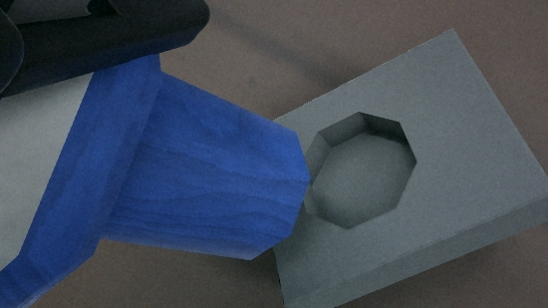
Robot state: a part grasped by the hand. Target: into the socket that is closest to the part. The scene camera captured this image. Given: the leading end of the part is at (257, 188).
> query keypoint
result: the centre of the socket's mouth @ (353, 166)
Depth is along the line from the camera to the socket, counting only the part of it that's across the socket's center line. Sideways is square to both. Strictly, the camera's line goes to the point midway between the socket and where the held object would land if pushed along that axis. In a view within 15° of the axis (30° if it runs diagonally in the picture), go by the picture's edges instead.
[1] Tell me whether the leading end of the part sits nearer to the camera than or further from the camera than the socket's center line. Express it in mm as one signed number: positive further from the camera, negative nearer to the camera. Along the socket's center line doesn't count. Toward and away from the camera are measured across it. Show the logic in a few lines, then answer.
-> Leading end at (257, 188), socket at (353, 166)
Gap along the axis ≈ 18.4 mm
Pushed straight in, it lands at (290, 212)
Its miss has a component of 16.0 px further from the camera
Scale that way ≈ 2.84 px/mm
Offset = 16.0 / 2.84 = 5.6 mm
=> 5.6
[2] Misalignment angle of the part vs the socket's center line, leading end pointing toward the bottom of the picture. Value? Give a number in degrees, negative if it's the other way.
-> -15
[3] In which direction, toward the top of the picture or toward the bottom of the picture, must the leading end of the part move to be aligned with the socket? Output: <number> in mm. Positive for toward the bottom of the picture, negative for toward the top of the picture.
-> -22.1
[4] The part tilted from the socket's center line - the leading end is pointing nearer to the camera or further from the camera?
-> Nearer
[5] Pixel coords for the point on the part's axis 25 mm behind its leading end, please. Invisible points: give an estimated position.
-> (178, 164)
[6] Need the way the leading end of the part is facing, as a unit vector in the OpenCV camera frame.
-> [0.62, 0.30, 0.72]
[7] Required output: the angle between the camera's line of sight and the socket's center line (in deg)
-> 34°
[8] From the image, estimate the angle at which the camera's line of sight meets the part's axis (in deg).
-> 48°
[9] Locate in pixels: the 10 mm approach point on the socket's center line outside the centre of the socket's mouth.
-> (339, 151)
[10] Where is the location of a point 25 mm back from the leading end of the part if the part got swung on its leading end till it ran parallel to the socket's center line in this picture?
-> (198, 145)
